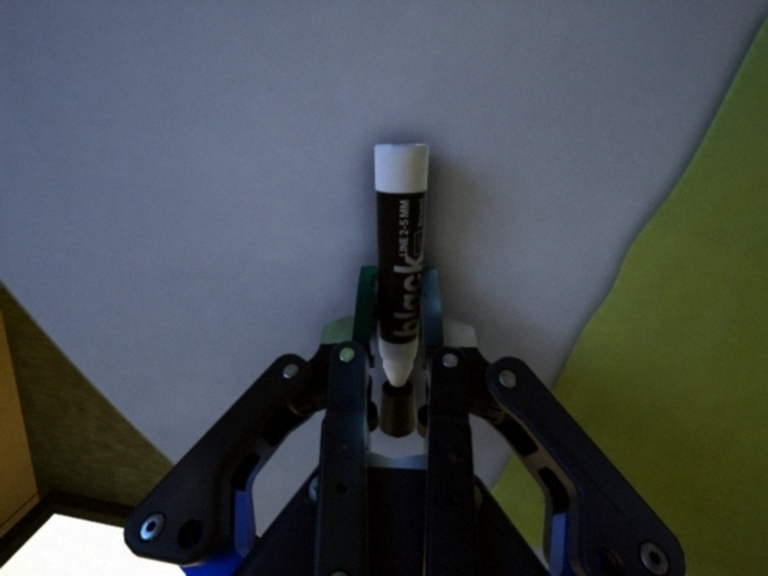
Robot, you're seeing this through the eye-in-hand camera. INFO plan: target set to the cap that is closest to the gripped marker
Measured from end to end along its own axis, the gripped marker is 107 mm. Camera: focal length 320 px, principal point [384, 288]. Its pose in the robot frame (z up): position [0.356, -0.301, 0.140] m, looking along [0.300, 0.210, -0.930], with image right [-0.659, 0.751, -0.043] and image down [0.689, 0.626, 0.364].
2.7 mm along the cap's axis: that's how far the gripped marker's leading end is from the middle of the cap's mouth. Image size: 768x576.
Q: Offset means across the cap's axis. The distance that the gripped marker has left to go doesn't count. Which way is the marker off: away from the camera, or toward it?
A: away
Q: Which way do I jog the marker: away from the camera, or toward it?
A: toward
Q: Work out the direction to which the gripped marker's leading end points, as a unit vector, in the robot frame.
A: [0.75, 0.66, -0.07]
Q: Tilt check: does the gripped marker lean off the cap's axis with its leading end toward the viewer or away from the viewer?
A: away
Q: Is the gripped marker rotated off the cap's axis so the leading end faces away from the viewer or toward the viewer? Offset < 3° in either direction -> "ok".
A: away
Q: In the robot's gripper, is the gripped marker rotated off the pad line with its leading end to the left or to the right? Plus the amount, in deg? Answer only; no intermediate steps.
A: 0°
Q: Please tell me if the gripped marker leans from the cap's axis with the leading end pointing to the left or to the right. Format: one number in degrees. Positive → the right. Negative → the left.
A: 0
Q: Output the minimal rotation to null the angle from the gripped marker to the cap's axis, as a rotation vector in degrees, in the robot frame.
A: [3, -3, 0]
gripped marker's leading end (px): [397, 381]
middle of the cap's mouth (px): [397, 387]
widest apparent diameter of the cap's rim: 29 px
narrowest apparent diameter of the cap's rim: 19 px
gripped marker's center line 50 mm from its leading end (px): [398, 290]
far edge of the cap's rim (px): [397, 378]
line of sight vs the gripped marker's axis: 48°
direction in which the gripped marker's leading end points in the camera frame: [0.01, 0.90, 0.43]
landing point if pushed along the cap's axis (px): [397, 385]
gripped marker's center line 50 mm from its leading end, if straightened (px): [398, 287]
